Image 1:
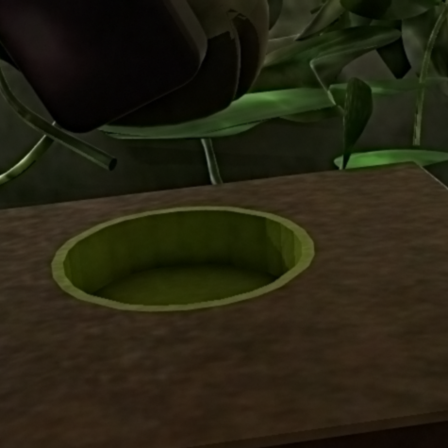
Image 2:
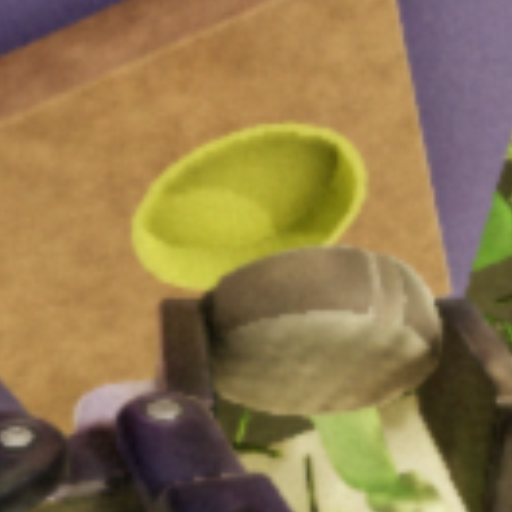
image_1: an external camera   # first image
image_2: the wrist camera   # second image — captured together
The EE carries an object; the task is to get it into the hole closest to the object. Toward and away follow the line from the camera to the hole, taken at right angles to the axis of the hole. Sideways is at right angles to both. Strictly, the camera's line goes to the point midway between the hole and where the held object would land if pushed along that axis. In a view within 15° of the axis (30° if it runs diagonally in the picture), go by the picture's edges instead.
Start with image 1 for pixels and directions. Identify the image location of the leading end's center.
(143, 78)
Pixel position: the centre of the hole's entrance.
(182, 252)
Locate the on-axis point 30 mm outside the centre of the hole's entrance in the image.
(165, 58)
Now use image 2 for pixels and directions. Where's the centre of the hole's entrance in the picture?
(250, 213)
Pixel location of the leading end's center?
(308, 297)
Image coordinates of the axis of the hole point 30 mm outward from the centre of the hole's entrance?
(297, 330)
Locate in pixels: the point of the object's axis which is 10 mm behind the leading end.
(313, 347)
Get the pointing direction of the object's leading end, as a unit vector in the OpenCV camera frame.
[-0.01, -0.84, 0.54]
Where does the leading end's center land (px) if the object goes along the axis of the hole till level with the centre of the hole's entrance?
(264, 195)
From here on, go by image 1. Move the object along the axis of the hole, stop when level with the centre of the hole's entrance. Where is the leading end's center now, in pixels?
(159, 247)
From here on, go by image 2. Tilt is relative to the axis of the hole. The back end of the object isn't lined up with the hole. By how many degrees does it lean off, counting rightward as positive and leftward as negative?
-14°
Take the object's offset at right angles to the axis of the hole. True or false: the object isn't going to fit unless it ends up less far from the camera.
False
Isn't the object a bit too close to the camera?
Yes
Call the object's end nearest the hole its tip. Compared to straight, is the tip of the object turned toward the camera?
Yes
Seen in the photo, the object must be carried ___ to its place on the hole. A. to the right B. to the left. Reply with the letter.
B
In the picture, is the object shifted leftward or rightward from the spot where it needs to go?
It's shifted rightward.
